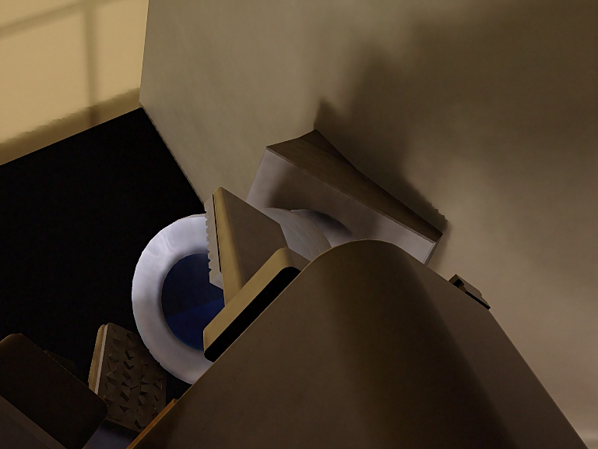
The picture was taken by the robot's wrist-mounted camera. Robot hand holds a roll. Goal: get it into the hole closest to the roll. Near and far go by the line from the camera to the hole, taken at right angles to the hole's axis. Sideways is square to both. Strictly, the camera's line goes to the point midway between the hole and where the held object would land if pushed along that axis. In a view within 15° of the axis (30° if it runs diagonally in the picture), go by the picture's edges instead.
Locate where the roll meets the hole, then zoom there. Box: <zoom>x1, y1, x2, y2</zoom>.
<zoom>150, 120, 430, 400</zoom>
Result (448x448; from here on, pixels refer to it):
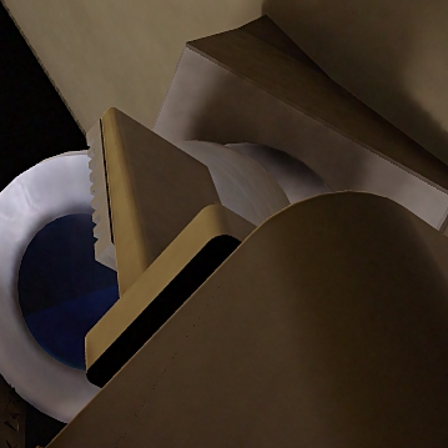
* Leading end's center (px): (196, 253)
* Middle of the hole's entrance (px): (253, 244)
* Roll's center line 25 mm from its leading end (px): (150, 269)
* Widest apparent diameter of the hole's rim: 210 px
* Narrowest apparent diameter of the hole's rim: 179 px
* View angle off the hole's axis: 31.1 degrees
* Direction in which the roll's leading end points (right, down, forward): [0.37, -0.06, 0.93]
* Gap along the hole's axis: 26 mm
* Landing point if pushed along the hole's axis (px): (240, 222)
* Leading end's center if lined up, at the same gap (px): (210, 277)
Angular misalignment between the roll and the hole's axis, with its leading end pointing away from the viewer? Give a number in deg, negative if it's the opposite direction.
9.7
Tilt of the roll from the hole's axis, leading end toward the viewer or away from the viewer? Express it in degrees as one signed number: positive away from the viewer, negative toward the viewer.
9.7
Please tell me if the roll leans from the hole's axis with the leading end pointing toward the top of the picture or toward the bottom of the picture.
Down
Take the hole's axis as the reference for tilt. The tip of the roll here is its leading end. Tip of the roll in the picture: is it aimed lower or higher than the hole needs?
lower
